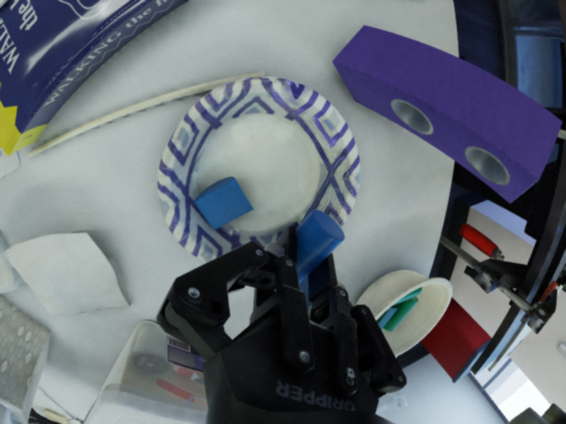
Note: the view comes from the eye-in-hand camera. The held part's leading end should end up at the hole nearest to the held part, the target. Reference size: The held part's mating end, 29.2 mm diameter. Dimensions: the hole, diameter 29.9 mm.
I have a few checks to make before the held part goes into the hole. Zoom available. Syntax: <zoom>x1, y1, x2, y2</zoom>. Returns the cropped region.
<zoom>250, 70, 480, 300</zoom>
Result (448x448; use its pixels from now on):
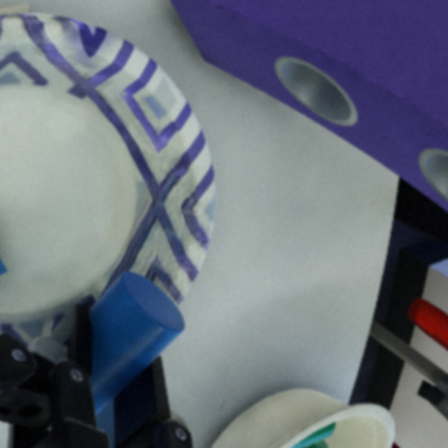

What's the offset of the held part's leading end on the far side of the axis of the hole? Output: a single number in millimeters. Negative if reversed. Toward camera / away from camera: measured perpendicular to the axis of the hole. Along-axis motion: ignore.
2

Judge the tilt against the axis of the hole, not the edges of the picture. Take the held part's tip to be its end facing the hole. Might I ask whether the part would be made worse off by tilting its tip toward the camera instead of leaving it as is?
Yes

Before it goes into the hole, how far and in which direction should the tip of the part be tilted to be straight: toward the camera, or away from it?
13° away from the camera

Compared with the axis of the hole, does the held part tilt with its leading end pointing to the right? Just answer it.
yes
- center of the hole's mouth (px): (315, 92)
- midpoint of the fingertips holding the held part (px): (104, 344)
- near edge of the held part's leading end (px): (144, 311)
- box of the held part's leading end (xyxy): [121, 270, 185, 331]
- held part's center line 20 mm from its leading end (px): (118, 338)
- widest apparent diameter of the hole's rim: 86 px
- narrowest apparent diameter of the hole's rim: 32 px
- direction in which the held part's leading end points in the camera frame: [0.58, -0.70, -0.41]
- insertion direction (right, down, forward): [0.60, -0.77, -0.19]
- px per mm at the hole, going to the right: 2.9
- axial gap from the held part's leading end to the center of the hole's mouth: 93 mm
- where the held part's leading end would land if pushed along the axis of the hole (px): (314, 93)
